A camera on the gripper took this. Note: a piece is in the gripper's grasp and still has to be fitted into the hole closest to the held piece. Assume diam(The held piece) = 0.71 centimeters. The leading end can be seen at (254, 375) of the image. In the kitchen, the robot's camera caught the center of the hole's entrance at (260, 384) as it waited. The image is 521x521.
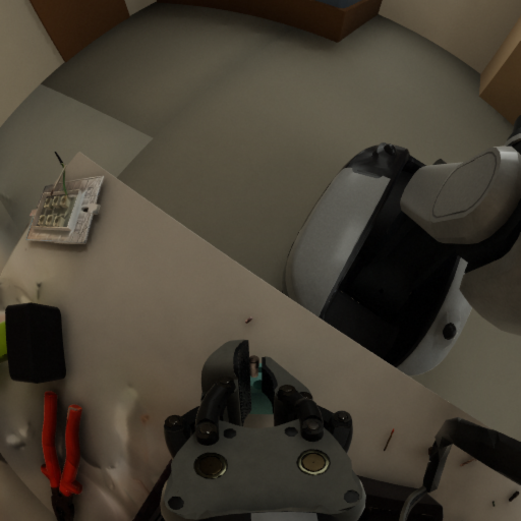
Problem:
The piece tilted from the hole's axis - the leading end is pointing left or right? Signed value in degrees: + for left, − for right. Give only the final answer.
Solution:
+3
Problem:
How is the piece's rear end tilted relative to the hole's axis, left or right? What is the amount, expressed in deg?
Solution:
Right, 3 degrees
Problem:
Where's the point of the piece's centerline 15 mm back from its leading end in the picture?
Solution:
(253, 359)
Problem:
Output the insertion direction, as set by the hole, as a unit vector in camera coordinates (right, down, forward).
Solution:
[0.06, 0.96, 0.26]
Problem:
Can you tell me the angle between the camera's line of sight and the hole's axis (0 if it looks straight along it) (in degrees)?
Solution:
49 degrees
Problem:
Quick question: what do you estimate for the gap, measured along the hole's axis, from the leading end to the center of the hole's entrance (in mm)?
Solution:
9 mm
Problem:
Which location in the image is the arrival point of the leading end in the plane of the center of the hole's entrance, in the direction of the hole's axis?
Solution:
(255, 385)
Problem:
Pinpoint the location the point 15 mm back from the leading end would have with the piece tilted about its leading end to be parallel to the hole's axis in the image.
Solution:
(252, 359)
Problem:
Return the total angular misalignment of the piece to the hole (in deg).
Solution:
3 degrees
